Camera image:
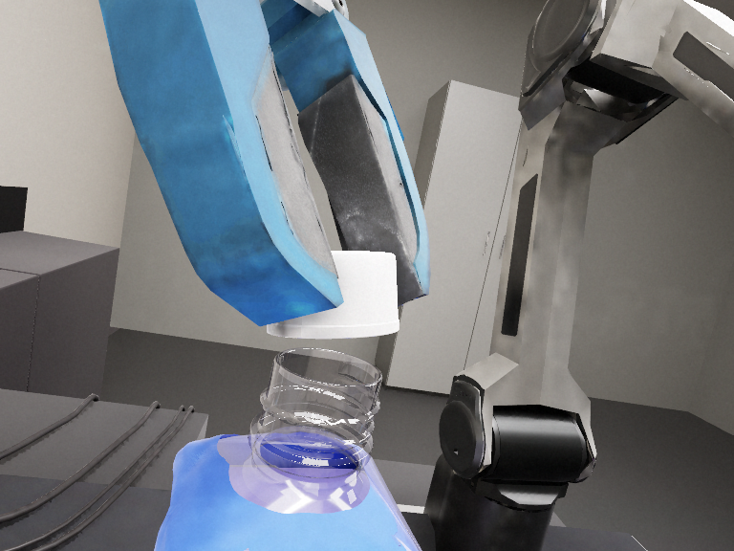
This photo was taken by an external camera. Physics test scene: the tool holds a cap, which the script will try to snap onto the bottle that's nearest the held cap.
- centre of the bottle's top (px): (329, 364)
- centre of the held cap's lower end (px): (333, 330)
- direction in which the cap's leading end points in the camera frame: [0.01, 1.00, -0.01]
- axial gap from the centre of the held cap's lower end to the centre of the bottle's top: 10.0 mm
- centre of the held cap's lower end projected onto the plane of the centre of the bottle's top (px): (327, 360)
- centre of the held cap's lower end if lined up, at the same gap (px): (335, 332)

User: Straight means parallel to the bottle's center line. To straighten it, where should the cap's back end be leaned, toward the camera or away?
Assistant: It should be leaned toward the camera.

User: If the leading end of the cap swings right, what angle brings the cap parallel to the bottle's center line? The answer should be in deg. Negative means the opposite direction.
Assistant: -11

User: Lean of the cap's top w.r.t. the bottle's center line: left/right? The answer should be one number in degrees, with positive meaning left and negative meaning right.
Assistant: +11

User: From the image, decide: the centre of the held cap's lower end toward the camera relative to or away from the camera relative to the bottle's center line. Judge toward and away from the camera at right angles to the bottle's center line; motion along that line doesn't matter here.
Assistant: away
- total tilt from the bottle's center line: 14°
